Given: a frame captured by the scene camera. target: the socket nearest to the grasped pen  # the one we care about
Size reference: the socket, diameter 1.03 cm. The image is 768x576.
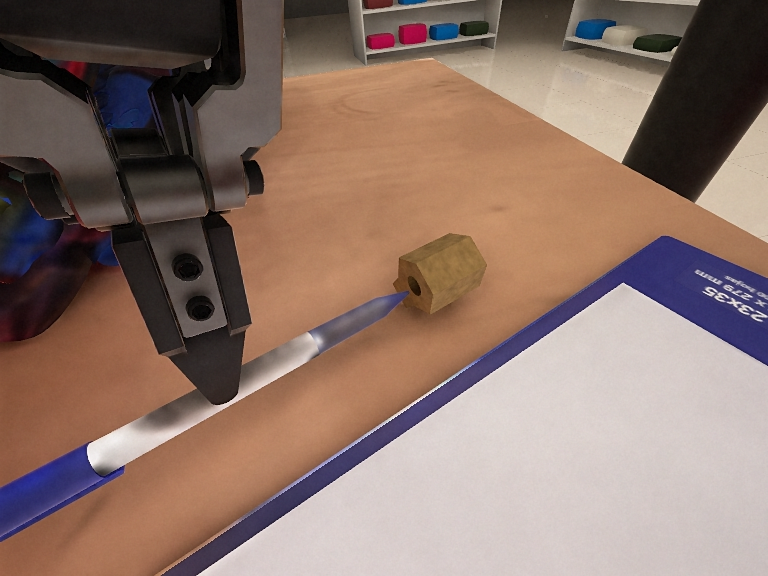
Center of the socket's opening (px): [414, 285]
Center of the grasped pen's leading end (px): [408, 292]
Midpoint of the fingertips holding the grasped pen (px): [223, 395]
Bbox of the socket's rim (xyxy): [407, 275, 421, 296]
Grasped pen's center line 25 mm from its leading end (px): [362, 317]
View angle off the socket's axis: 66°
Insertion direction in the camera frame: [0.84, -0.43, 0.33]
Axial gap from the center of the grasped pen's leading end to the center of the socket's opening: 6 mm
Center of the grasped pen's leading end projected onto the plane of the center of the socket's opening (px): [418, 286]

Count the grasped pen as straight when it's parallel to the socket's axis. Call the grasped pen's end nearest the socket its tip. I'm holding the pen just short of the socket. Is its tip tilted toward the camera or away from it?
Away from the camera.

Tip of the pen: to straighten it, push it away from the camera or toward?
Toward

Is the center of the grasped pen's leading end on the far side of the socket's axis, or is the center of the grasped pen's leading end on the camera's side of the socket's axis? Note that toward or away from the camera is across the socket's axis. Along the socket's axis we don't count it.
Camera's side
